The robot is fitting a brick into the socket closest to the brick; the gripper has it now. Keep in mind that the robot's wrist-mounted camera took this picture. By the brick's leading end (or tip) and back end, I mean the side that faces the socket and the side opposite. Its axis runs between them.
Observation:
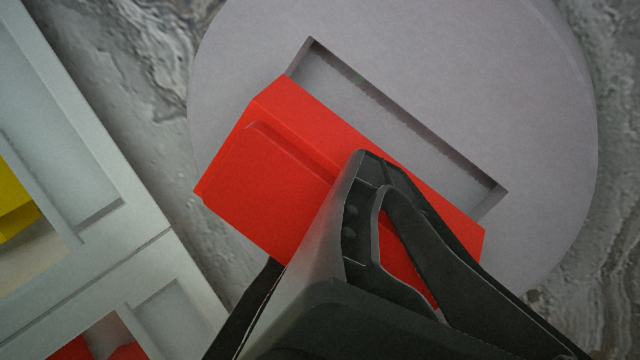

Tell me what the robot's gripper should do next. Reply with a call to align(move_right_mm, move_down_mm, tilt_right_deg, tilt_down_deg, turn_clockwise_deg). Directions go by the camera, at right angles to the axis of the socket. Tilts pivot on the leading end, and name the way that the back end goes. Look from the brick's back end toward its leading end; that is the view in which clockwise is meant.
align(0.7, -1.4, -1, 1, 0)
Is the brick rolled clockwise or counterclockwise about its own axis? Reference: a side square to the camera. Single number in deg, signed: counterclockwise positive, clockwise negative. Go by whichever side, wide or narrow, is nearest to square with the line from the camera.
-8
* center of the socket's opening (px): [371, 158]
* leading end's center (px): [349, 193]
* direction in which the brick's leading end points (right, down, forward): [0.31, -0.44, 0.84]
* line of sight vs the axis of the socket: 29 degrees
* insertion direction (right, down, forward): [0.33, -0.44, 0.83]
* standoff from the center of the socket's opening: 19.0 mm
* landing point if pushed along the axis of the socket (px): [369, 162]
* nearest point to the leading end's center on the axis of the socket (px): [352, 189]
